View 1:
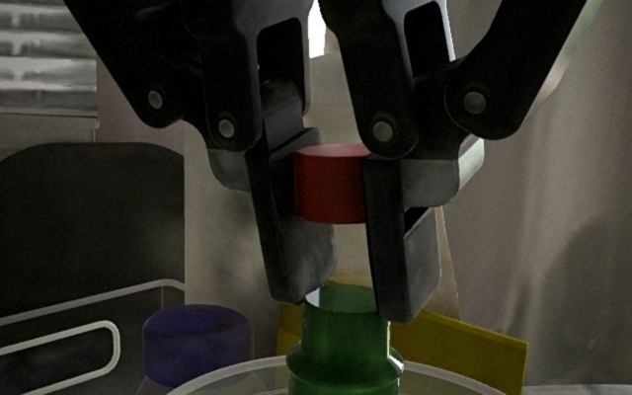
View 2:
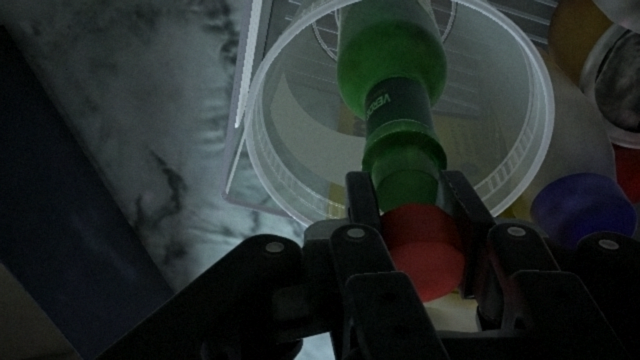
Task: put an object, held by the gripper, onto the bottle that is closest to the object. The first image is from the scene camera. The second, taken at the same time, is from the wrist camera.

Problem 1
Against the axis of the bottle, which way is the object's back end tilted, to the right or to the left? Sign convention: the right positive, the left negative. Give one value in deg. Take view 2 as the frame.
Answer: 5

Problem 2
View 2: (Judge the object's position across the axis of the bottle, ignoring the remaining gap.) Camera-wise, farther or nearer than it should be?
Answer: Nearer

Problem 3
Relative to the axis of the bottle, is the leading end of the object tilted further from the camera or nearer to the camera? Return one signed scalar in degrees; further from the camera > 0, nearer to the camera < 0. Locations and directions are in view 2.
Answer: 0
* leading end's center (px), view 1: [348, 212]
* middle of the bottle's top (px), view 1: [347, 297]
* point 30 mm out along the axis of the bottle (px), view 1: [354, 171]
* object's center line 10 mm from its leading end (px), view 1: [347, 168]
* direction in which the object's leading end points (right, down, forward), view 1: [0.03, 0.98, 0.19]
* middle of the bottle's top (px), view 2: [407, 196]
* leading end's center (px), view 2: [412, 235]
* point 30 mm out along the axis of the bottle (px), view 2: [416, 267]
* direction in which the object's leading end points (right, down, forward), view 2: [-0.03, -0.59, 0.81]
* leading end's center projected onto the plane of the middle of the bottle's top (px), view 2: [406, 188]
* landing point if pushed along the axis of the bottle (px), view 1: [343, 301]
